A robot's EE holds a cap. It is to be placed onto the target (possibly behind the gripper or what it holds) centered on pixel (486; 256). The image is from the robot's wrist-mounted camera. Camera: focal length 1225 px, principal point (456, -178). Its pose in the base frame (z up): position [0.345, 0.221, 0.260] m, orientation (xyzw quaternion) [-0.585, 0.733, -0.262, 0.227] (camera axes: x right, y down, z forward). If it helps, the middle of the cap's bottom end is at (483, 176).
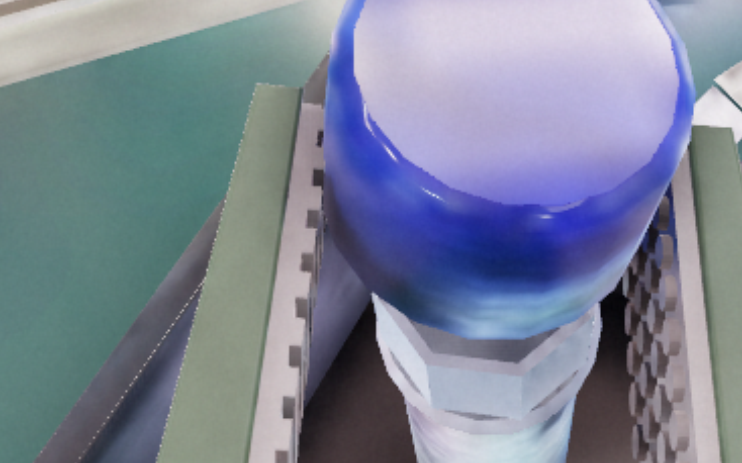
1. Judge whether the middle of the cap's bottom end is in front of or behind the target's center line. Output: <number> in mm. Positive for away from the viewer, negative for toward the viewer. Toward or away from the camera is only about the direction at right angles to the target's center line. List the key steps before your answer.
Leading end at (483, 176), target at (486, 256)
Gap along the axis ≈ 26.8 mm
Pushed straight on, it lands at (485, 271)
Its miss has a component of 15.4 px toward the viewer
Scale that way ≈ 8.19 px/mm
Offset = 15.4 / 8.19 = 1.9 mm
So: -1.9

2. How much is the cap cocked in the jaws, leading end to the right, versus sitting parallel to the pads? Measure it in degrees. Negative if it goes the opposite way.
-2

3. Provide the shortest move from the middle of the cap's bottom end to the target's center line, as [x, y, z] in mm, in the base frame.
[1.8, -0.6, 0.0]

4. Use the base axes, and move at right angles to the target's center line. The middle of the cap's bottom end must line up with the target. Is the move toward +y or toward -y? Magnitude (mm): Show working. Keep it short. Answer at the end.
Move to the right ≈ 0.2 mm, along [-0.21, -0.98, 0.00]
Move away from the viewer ≈ 1.9 mm, along [0.98, -0.21, 0.00]
y: 0.2 × -0.98 + 1.9 × -0.21 = -0.6 mm
So: -y, 0.6 mm

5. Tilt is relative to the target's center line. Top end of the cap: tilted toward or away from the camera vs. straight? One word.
away

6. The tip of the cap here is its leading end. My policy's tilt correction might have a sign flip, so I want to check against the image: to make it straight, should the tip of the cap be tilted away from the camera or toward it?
The tip should be tilted away from the camera.

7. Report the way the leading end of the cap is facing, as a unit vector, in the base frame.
[-0.06, 0.17, -0.98]

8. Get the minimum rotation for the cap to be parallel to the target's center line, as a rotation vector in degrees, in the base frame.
[-10, -3, 0]

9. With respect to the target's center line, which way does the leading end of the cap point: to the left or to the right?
Left

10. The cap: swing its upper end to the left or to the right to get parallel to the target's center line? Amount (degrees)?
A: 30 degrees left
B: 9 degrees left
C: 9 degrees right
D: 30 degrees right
B

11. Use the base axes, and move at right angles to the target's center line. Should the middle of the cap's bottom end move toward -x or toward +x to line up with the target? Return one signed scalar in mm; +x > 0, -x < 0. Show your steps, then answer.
Move to the right ≈ 0.2 mm, along [-0.21, -0.98, 0.00]
Move away from the viewer ≈ 1.9 mm, along [0.98, -0.21, 0.00]
x: 0.2 × -0.21 + 1.9 × 0.98 = 1.8 mm
So: 1.8
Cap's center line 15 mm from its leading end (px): (505, 95)
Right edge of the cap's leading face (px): (644, 186)
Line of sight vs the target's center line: 21 degrees
